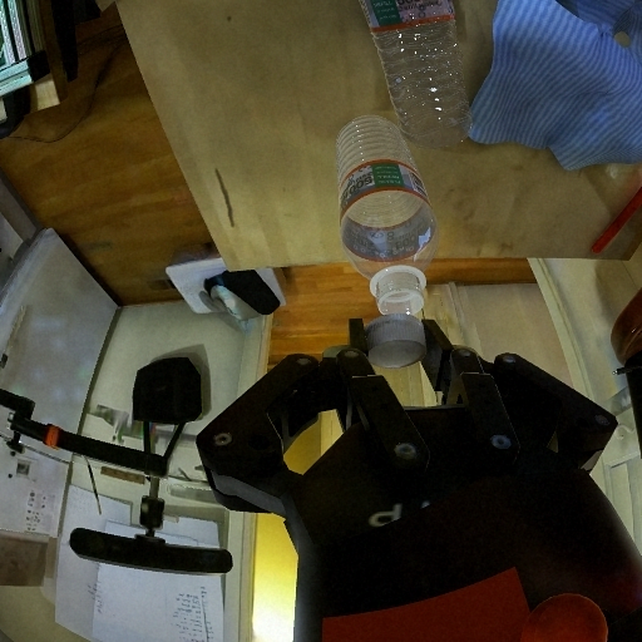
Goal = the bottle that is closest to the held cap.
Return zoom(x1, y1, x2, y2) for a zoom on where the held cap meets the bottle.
zoom(320, 270, 450, 400)
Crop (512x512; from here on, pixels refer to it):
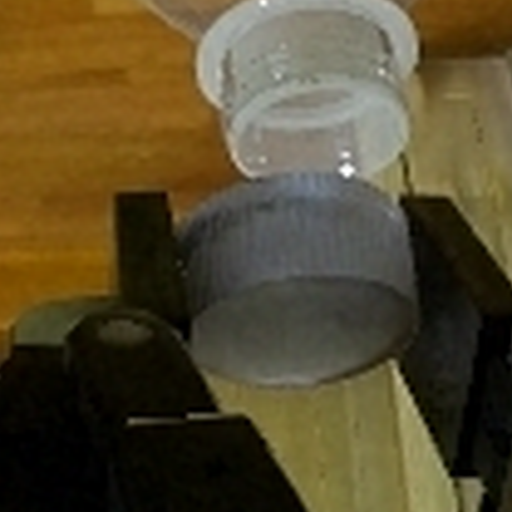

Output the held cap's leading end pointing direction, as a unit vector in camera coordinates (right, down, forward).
[0.02, -0.82, 0.56]

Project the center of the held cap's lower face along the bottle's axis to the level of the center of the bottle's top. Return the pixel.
(278, 136)

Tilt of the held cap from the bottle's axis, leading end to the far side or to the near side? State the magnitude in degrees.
far side, 1°

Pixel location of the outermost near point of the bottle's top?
(313, 84)

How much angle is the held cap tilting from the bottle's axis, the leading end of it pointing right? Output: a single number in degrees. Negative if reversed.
-1

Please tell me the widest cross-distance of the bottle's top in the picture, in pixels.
181 px

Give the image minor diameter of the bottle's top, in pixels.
105 px

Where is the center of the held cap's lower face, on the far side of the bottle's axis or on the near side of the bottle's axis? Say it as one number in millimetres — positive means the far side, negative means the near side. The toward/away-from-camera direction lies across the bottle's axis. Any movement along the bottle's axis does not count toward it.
-2

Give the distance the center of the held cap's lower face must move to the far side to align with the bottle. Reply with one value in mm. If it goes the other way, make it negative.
2

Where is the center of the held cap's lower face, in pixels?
(289, 237)

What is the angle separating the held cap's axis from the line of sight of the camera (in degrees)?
58°

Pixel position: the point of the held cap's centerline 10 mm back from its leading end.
(297, 305)

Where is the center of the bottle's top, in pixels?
(320, 140)

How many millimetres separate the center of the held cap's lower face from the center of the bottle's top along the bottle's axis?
16 mm
